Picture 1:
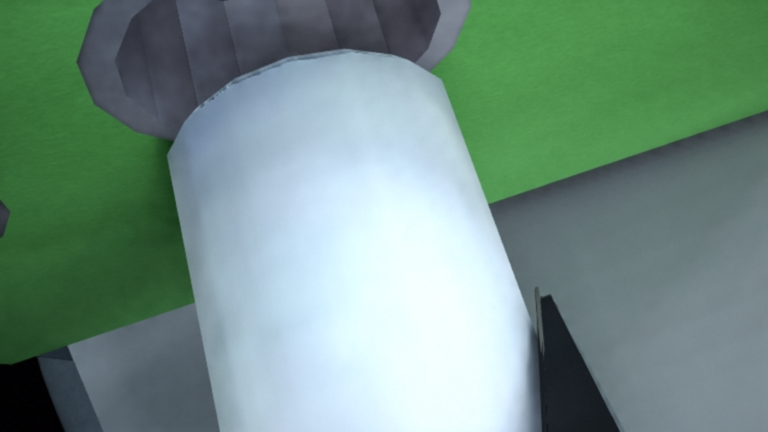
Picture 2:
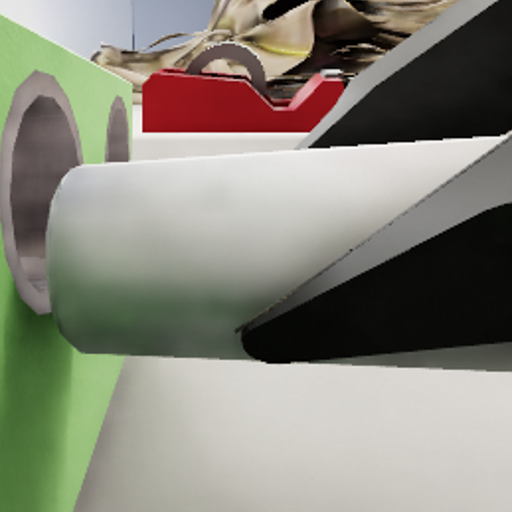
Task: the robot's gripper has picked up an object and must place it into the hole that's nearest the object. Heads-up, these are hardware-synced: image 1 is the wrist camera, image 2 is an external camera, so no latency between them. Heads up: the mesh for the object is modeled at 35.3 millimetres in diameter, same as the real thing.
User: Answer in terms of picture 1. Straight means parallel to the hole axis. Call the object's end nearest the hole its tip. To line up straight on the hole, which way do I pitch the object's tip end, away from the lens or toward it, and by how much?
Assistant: Toward the lens, 3.8°
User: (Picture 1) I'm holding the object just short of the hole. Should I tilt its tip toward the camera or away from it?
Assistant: Toward the camera.
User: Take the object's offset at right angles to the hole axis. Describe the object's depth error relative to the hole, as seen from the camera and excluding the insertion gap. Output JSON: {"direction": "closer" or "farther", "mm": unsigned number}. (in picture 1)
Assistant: {"direction": "farther", "mm": 11.4}
